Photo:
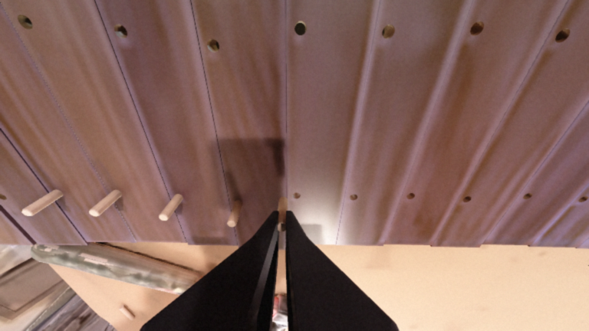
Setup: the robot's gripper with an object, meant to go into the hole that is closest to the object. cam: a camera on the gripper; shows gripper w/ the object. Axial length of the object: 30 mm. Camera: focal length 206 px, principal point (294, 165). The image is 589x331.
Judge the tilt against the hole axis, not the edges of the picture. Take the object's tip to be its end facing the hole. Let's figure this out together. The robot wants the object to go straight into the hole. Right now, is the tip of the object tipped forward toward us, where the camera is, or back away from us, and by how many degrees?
Back away from us, 15 degrees.
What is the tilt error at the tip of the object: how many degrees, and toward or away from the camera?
15° away from the camera
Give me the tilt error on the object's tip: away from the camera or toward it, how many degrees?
Away from the camera, 15°
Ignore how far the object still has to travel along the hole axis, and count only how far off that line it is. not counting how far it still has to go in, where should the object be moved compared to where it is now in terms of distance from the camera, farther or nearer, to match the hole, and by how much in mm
farther, 4 mm
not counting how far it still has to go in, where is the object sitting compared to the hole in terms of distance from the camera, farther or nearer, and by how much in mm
nearer, 4 mm
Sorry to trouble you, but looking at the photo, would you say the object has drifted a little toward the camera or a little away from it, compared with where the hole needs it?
toward
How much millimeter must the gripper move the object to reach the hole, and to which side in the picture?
8 mm to the right
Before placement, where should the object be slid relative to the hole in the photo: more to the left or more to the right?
It should be slid more to the right.
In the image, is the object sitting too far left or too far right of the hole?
Left
